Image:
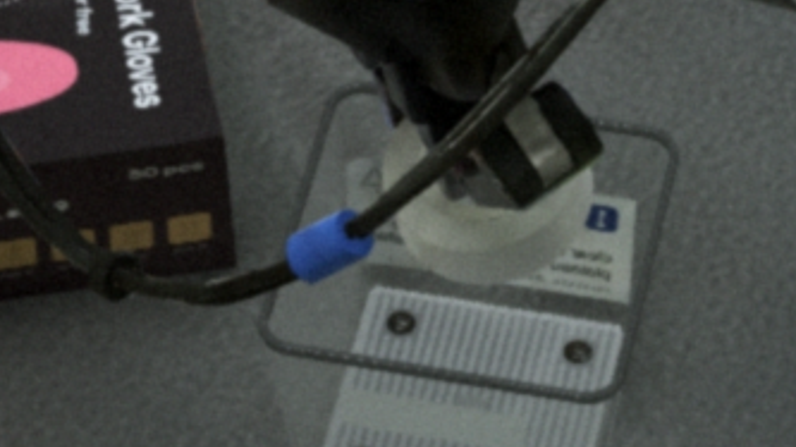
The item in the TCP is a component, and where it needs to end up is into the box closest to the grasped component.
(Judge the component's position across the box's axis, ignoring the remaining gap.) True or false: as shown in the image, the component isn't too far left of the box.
True

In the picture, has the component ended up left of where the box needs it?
No

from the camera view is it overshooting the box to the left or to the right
to the right

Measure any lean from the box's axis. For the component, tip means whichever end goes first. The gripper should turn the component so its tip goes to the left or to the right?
So the tip goes to the left.

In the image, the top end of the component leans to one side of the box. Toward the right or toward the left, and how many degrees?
Toward the left, 11°

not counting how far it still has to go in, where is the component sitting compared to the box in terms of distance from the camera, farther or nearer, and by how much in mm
farther, 5.8 mm

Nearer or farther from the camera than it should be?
farther

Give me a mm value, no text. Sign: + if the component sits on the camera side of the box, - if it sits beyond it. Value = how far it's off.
-5.8

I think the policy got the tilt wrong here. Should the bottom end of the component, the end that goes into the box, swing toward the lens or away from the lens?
toward

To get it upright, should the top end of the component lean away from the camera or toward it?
away

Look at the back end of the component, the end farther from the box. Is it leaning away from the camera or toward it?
Toward it
